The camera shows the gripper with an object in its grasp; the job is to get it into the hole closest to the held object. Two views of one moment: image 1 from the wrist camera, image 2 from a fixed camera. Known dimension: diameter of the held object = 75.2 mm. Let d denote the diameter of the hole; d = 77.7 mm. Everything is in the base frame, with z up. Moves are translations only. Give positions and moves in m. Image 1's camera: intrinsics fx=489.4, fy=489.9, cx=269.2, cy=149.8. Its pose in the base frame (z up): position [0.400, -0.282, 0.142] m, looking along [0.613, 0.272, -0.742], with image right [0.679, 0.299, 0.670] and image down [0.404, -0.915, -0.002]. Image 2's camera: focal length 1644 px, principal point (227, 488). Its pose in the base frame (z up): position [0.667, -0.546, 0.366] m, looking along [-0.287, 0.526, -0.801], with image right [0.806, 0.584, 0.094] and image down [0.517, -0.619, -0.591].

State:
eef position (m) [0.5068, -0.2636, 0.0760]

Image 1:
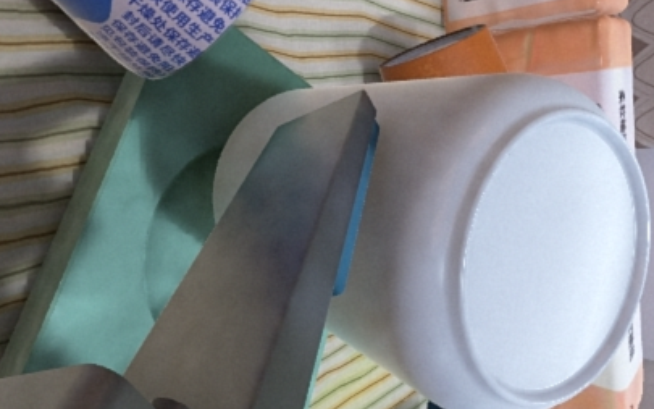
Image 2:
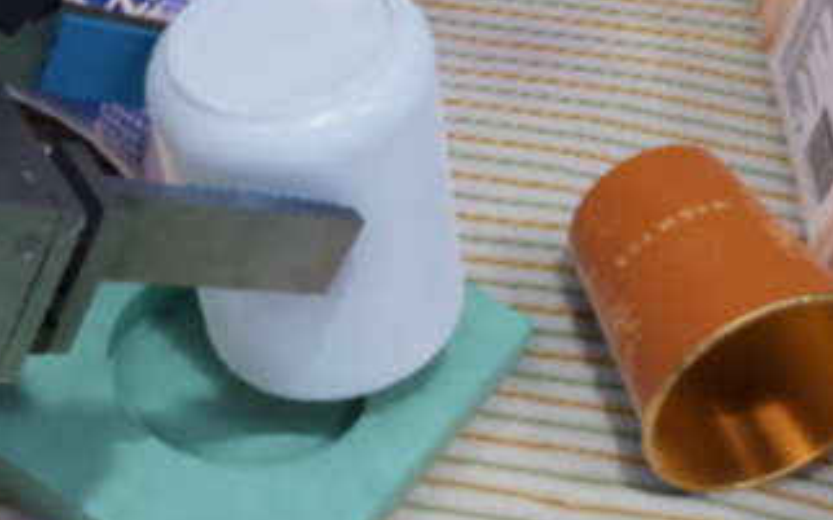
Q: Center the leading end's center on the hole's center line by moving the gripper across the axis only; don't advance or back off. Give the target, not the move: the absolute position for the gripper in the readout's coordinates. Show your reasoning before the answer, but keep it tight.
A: Now at [0.5068, -0.2636, 0.0760]
Move by [-0.0123, -0.0278, 0.0000]
x: 0.5068 - 0.0123 = 0.4945
y: -0.2636 - 0.0278 = -0.2914
z: 0.0760 + 0.0000 = 0.0760
=> [0.4945, -0.2914, 0.0760]
